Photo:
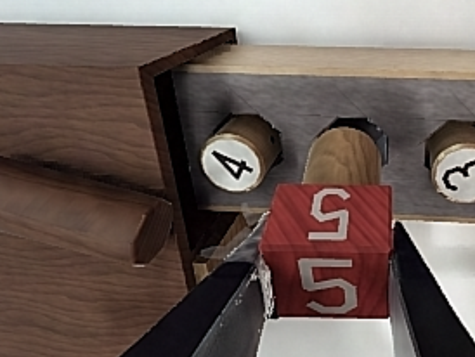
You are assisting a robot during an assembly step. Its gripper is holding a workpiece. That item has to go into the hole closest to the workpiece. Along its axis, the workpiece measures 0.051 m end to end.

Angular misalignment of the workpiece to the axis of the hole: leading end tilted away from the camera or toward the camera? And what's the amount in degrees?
toward, 12.4 degrees
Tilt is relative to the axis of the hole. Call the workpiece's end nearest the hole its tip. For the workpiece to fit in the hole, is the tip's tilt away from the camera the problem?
No
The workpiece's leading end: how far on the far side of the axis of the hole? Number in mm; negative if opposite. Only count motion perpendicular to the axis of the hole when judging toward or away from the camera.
-11.9
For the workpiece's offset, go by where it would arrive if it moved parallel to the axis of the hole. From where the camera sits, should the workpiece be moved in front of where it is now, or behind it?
behind
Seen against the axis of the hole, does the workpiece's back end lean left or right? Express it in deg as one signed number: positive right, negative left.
6.8
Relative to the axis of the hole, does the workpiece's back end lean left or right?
right
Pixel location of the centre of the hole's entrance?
(353, 149)
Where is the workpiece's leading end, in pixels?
(345, 151)
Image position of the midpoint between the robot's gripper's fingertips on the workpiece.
(334, 239)
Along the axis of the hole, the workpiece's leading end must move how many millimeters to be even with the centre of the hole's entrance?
26.4 mm
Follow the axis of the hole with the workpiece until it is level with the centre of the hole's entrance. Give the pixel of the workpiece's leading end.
(355, 122)
